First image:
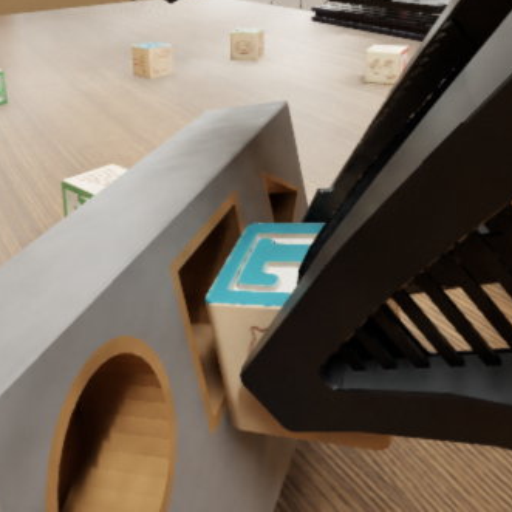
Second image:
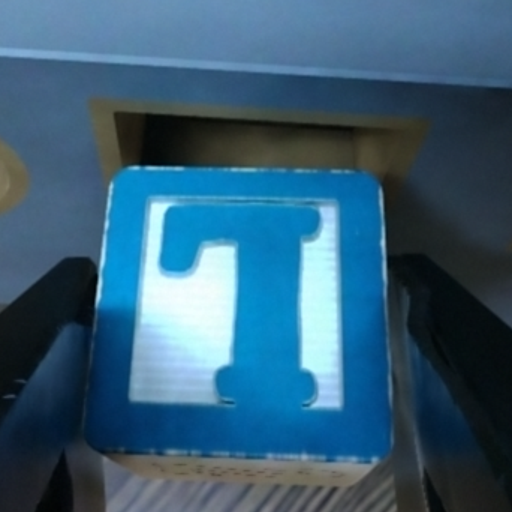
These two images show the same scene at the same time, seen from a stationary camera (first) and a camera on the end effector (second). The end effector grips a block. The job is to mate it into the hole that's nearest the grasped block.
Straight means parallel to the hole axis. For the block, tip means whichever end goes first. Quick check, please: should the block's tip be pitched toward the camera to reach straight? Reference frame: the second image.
No
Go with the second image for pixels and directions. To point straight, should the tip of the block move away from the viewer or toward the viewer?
away
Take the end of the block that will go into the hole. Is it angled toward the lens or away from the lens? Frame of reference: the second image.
Toward the lens
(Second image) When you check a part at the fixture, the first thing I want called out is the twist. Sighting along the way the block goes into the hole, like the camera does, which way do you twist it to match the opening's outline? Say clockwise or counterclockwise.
clockwise
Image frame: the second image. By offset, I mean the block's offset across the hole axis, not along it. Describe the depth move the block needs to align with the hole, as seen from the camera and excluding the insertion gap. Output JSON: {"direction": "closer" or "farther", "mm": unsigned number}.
{"direction": "closer", "mm": 4.1}
